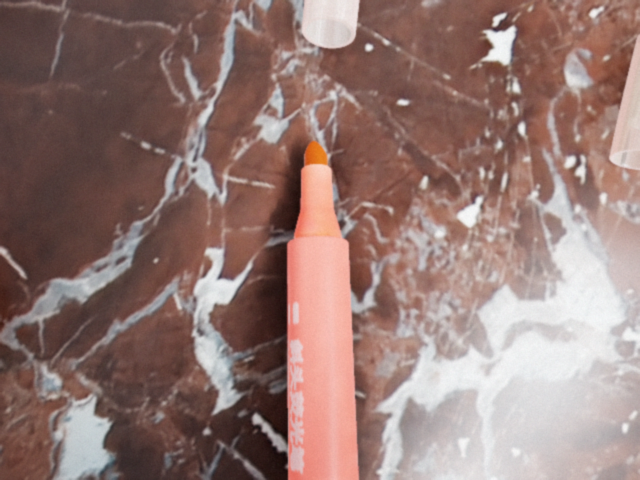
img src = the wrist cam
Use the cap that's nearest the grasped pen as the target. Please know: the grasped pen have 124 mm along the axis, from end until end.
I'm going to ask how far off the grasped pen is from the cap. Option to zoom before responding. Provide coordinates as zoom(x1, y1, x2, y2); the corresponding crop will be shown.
zoom(150, 0, 460, 310)
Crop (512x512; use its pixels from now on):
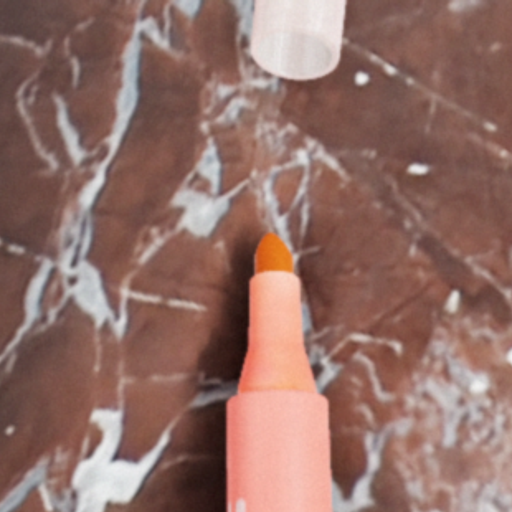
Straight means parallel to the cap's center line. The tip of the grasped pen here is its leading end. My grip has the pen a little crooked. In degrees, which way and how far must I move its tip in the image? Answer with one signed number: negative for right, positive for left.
-7°
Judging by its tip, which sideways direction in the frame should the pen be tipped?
Right
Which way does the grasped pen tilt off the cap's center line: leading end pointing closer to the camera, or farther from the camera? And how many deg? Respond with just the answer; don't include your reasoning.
10 degrees farther
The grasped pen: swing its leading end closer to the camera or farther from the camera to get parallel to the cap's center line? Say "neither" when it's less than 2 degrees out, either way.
closer
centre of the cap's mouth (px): [294, 55]
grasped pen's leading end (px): [273, 239]
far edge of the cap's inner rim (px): [292, 75]
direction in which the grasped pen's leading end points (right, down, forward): [-0.02, -0.97, 0.25]
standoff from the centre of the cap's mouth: 30.3 mm
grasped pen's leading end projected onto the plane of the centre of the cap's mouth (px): [293, 55]
